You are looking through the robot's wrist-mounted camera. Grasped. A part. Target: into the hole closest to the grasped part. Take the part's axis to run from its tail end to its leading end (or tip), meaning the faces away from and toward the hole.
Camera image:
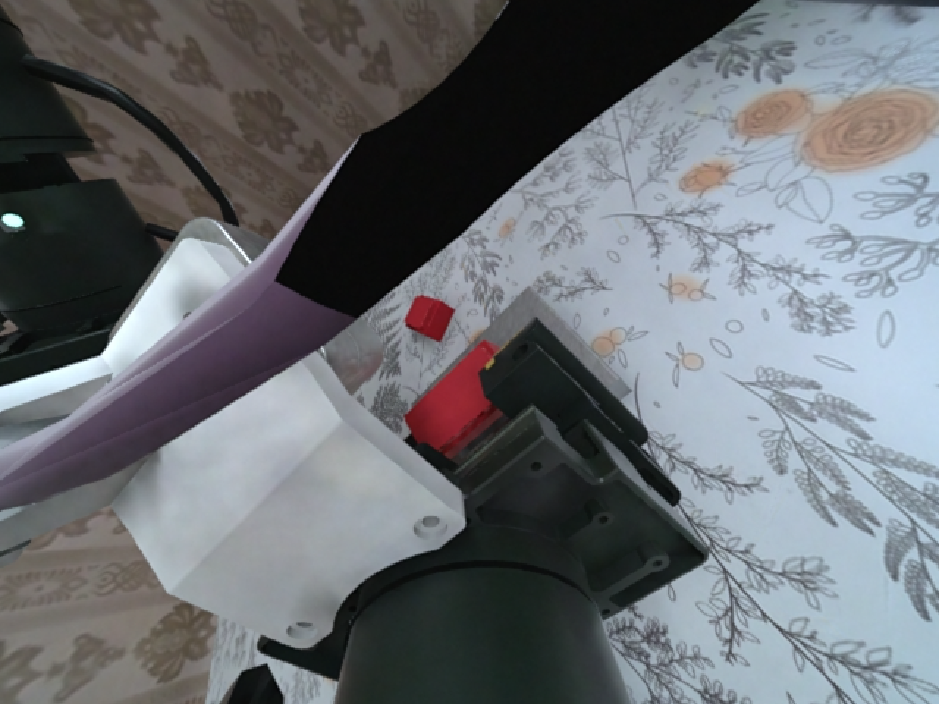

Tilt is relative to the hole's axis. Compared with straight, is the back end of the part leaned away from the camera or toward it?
Toward the camera

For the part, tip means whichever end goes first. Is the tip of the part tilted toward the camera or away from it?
away

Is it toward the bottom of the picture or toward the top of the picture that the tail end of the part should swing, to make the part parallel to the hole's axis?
up

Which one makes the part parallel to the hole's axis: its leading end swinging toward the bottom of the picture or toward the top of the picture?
down

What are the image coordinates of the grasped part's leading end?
(473, 402)

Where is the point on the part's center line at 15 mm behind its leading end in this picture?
(461, 402)

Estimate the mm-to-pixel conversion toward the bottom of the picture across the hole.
1.7

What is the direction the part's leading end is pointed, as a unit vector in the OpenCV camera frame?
[0.44, 0.14, 0.89]

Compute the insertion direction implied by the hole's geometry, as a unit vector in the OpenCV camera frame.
[0.62, 0.32, 0.71]

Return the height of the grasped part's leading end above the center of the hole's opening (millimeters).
12.8

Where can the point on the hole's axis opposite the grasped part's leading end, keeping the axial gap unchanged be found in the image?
(474, 399)

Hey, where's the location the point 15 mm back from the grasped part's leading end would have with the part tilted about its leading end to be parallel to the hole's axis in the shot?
(456, 396)

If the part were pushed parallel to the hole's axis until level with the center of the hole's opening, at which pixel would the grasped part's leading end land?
(486, 407)
